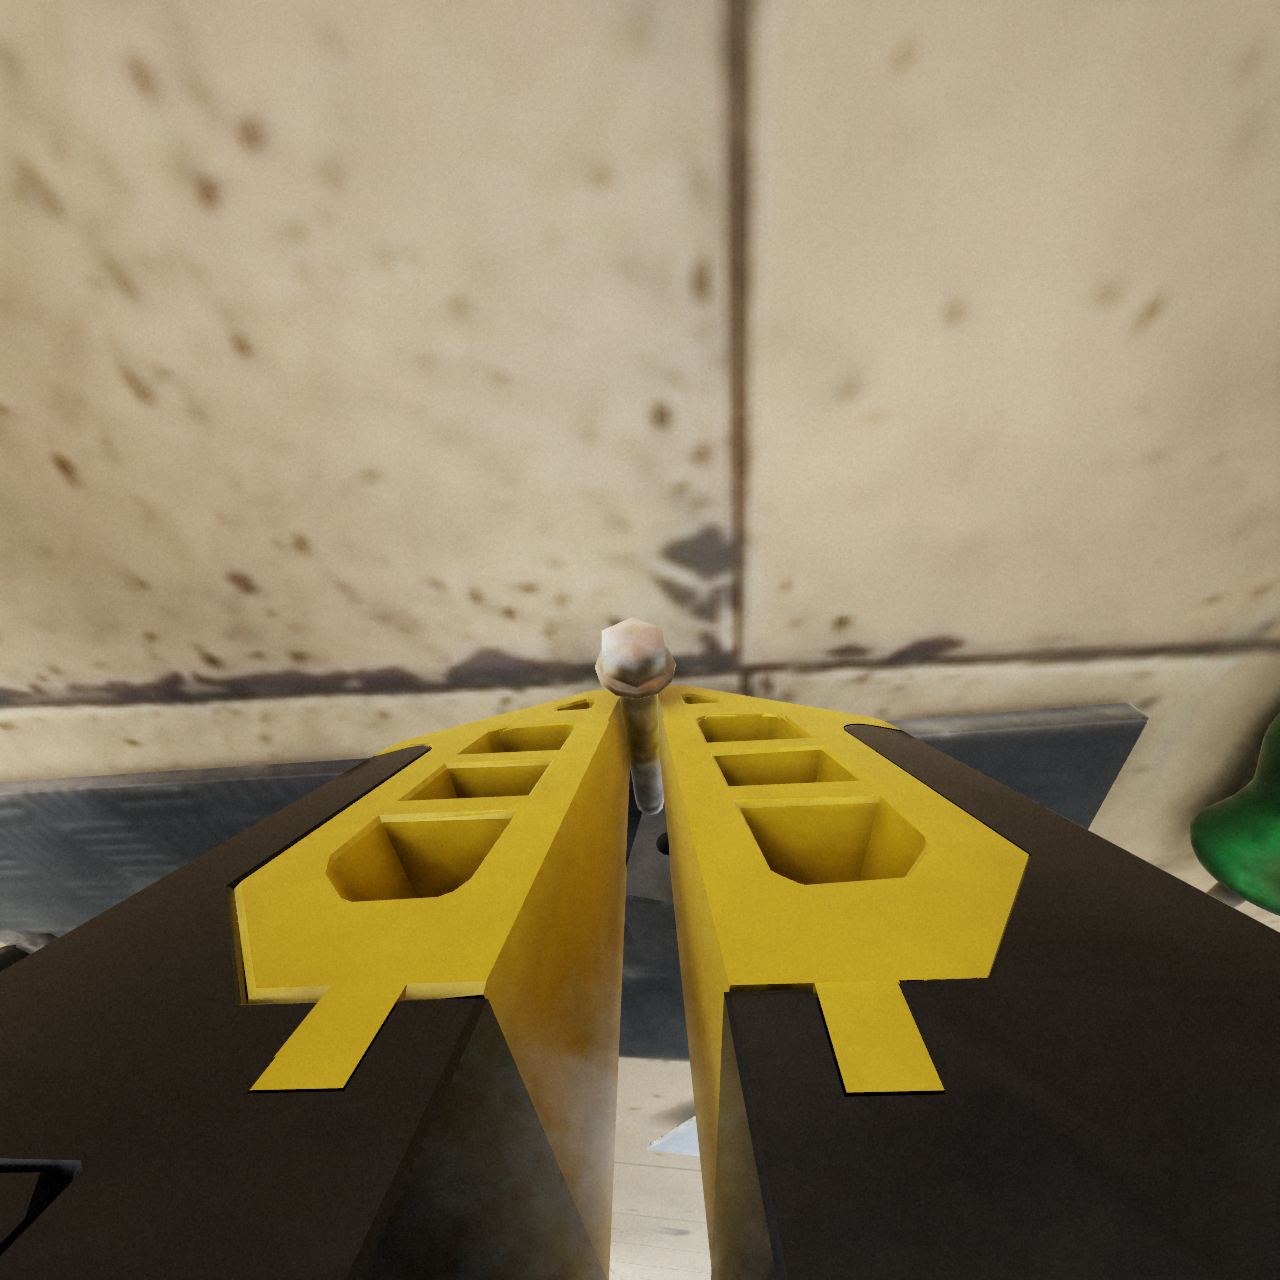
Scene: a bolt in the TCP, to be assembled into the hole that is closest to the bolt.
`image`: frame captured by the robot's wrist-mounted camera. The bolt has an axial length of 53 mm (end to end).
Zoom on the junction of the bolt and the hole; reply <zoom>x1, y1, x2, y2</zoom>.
<zoom>540, 680, 800, 940</zoom>
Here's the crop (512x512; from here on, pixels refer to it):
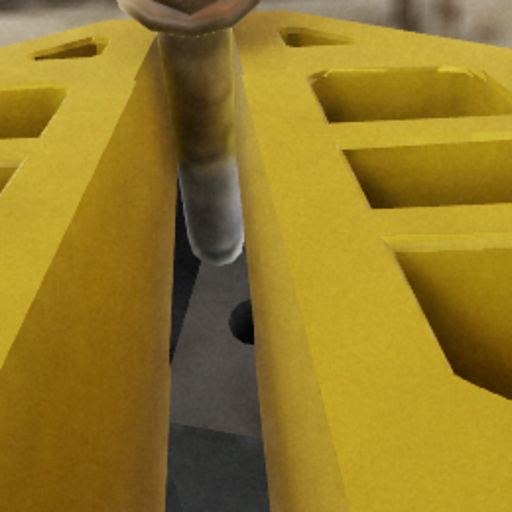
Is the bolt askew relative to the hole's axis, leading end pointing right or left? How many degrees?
left, 3°
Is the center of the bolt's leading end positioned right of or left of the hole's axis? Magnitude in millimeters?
left, 2.4 mm
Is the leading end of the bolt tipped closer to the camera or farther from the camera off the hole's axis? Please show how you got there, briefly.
If it were straight, the bolt would be seen about 39° from end-on
It's seen about 23° from end-on
Its back end leans 39 - 23 = 16° closer to the camera, so its leading end points farther from the camera
Final answer: farther
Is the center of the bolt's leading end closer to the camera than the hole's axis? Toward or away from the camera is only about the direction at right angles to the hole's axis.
yes
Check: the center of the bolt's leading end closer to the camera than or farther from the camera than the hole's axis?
closer
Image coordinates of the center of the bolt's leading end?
(216, 239)
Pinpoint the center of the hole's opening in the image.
(255, 321)
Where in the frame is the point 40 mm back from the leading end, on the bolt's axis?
(194, 31)
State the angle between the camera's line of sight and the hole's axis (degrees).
35°
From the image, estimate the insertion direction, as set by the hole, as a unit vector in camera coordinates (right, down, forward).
[0.17, 0.84, 0.52]
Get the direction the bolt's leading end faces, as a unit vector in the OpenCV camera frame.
[0.06, 0.68, 0.73]
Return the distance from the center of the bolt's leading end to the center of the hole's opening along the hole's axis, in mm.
19.6 mm
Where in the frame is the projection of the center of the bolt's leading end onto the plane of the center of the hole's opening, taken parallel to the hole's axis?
(240, 343)
